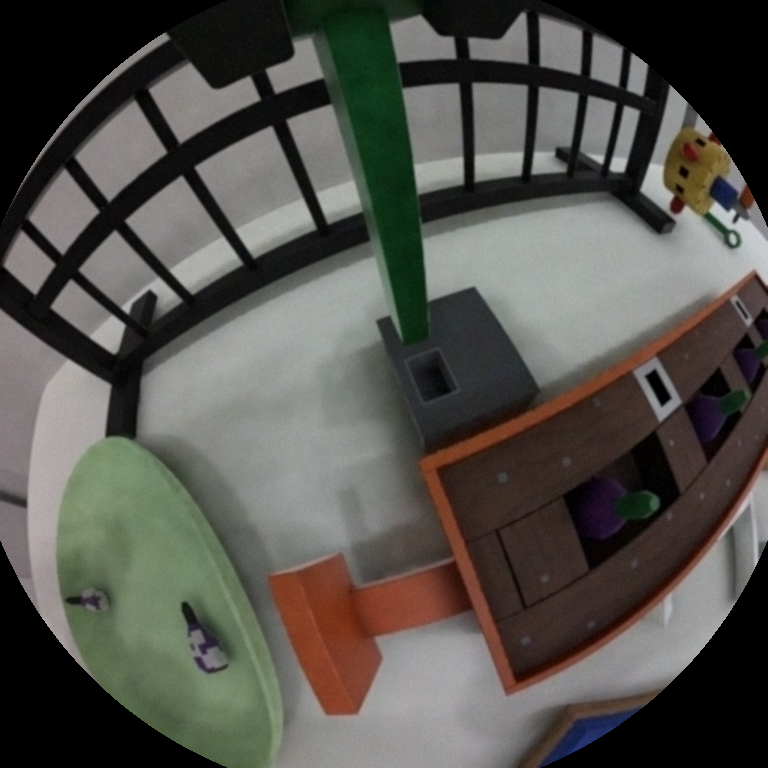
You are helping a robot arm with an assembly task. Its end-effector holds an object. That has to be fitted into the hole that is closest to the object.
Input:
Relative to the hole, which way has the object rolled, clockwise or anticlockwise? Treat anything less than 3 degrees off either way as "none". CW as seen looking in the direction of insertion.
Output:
none
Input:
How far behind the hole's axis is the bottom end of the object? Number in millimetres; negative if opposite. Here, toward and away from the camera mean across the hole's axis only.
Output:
0.4
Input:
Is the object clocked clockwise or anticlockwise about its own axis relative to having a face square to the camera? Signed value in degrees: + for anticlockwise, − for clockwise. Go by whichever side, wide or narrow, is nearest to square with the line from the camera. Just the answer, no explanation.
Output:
13
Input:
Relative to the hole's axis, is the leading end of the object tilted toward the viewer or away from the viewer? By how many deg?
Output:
1 degree toward
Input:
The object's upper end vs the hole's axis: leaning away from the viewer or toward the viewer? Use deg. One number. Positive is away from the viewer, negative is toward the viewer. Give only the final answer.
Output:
1
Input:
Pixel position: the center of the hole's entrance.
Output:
x=431, y=375
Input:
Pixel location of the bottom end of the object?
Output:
x=411, y=336
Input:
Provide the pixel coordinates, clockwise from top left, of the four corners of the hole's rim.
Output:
x=406, y=361, x=438, y=349, x=458, y=389, x=423, y=403
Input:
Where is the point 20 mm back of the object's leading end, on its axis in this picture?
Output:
x=400, y=273
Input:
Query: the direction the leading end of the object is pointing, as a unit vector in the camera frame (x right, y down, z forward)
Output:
[0.17, 0.42, 0.89]
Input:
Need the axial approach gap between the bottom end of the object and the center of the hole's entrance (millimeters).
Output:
20.9
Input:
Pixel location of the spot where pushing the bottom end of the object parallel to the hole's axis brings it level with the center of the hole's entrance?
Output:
x=417, y=375
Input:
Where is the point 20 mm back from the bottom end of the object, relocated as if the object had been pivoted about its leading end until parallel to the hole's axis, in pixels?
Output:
x=399, y=274
